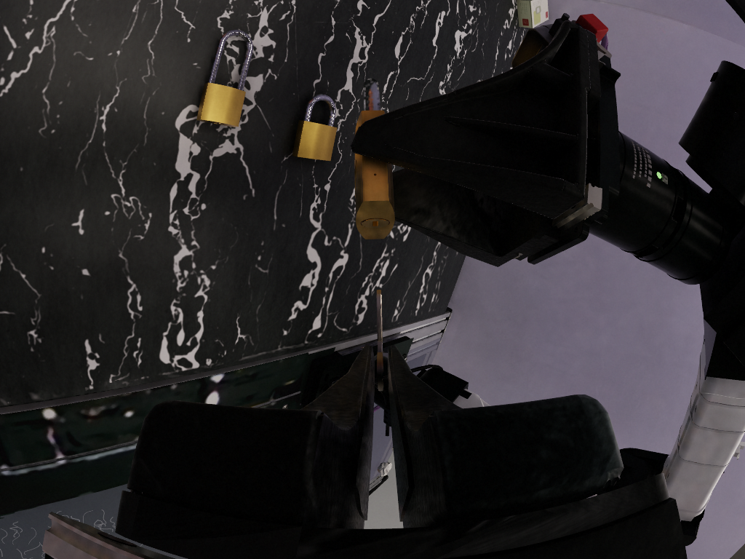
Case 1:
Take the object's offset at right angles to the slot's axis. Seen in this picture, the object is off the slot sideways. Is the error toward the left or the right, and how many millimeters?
Toward the right, 0.6 mm

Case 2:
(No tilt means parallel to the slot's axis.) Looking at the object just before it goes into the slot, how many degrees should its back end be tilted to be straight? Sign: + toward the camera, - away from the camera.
+5°

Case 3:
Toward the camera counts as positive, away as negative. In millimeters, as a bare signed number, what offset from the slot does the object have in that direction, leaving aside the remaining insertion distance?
-6.7

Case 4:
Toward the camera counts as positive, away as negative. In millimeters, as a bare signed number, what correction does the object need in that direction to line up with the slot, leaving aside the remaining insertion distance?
6.7

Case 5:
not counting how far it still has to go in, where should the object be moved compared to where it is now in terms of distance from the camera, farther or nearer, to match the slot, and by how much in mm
nearer, 6.7 mm
